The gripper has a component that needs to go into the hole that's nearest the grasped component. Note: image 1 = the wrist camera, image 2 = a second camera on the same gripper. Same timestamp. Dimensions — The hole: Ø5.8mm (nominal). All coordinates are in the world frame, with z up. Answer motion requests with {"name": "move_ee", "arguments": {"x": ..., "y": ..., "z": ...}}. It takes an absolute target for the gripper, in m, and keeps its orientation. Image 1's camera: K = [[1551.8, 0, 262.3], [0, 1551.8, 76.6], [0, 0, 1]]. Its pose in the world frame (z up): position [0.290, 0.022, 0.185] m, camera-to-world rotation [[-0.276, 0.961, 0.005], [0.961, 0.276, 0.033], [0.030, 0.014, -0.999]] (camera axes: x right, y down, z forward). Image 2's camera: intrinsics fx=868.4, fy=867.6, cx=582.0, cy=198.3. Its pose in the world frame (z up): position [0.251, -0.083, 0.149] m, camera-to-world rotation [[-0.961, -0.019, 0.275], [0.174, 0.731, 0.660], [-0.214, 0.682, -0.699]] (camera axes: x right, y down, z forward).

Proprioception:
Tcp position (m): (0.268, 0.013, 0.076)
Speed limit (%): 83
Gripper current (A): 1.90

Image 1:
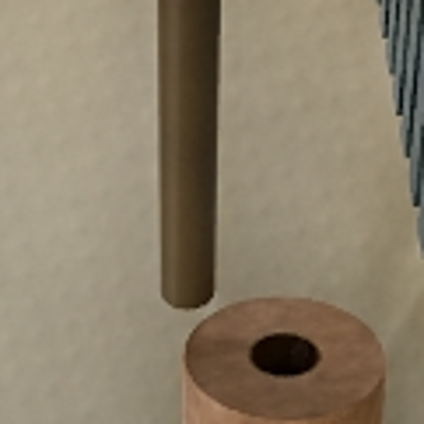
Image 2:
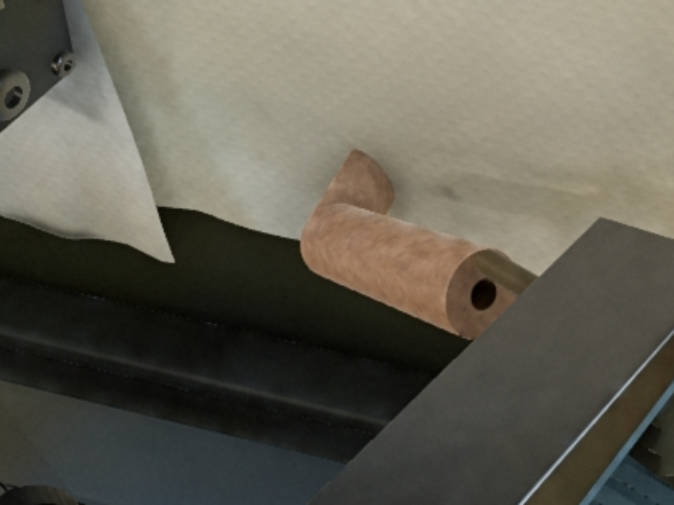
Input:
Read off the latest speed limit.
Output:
83%
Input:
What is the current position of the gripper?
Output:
(0.268, 0.013, 0.076)
